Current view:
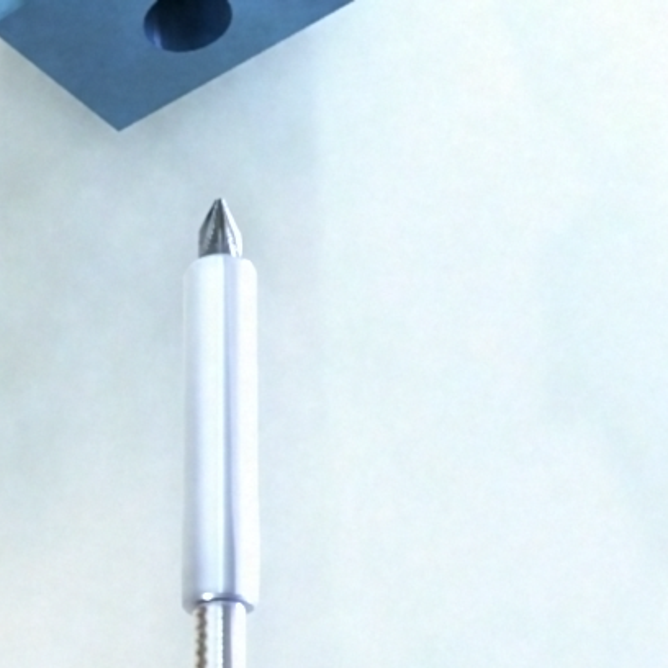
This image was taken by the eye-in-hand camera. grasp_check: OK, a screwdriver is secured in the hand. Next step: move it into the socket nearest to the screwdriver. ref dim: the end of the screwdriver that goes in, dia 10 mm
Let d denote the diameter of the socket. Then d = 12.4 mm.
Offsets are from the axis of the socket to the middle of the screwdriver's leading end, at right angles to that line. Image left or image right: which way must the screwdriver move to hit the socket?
Image left
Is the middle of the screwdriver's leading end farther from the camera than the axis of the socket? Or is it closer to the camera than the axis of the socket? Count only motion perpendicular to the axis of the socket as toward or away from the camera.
farther
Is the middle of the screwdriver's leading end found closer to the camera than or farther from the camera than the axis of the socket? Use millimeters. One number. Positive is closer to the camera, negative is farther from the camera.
-6.3
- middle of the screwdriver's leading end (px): (219, 200)
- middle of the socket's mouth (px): (187, 20)
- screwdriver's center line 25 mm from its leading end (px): (219, 366)
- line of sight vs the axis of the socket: 52 degrees
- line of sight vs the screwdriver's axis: 57 degrees
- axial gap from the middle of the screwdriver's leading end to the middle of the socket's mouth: 23.6 mm
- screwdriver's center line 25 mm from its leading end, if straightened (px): (235, 366)
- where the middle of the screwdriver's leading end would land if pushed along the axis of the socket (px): (205, 49)
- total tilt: 5 degrees
